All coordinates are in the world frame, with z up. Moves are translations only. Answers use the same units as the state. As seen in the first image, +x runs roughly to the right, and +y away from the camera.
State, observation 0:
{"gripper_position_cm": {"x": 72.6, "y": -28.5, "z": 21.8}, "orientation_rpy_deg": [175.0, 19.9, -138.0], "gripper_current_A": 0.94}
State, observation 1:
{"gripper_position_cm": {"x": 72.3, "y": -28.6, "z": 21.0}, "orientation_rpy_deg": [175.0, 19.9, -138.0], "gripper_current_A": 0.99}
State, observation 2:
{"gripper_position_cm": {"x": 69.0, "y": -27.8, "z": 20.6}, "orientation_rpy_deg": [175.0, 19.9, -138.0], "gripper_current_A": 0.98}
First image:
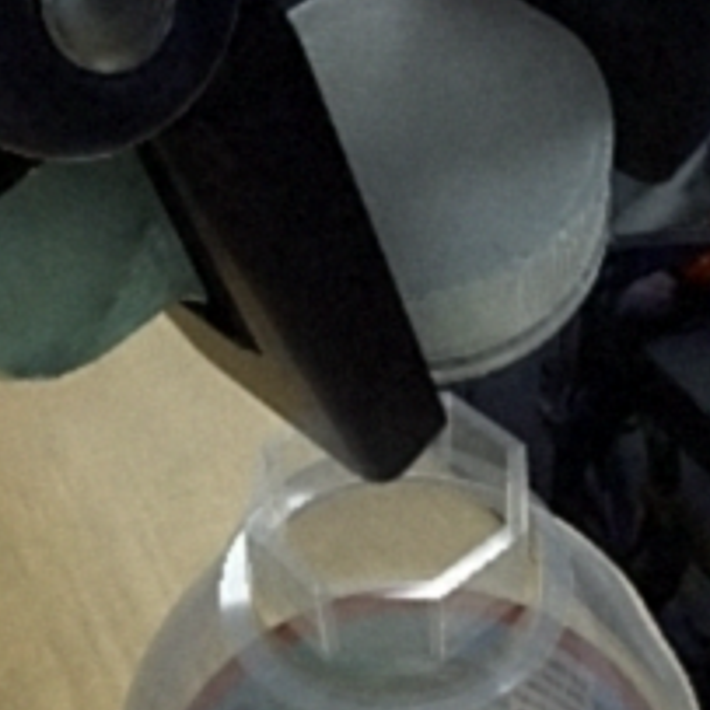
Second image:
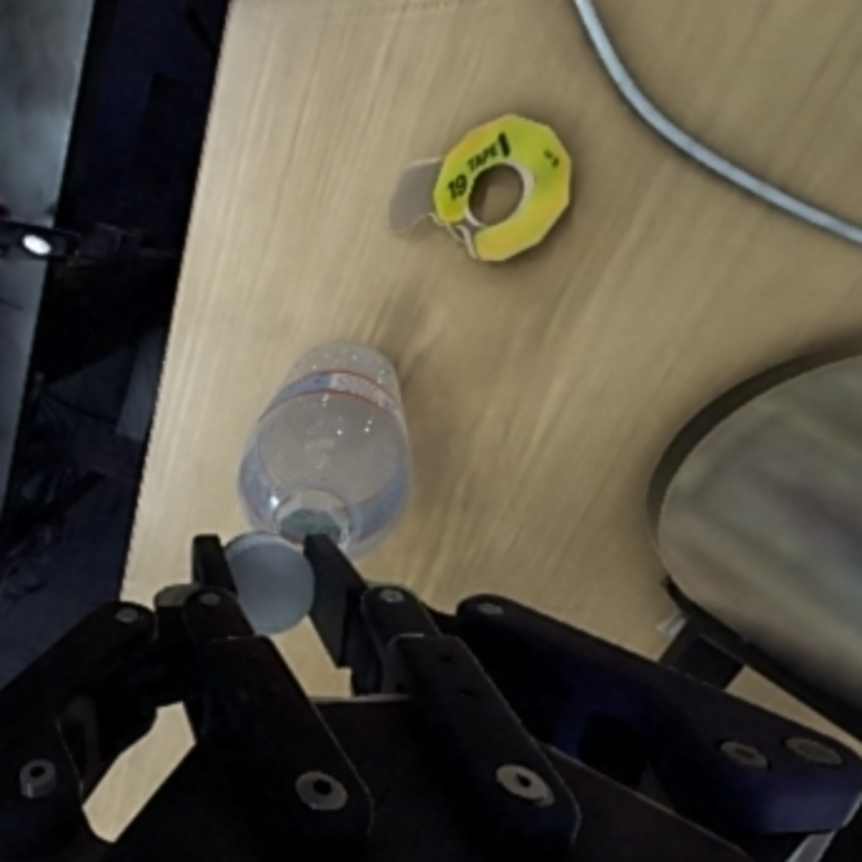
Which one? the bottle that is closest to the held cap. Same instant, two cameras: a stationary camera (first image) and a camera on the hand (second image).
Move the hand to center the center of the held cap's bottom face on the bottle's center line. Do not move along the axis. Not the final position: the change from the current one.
{"x": -0.4, "y": -1.4, "z": 0.0}

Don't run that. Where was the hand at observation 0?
{"x": 72.6, "y": -28.5, "z": 21.8}
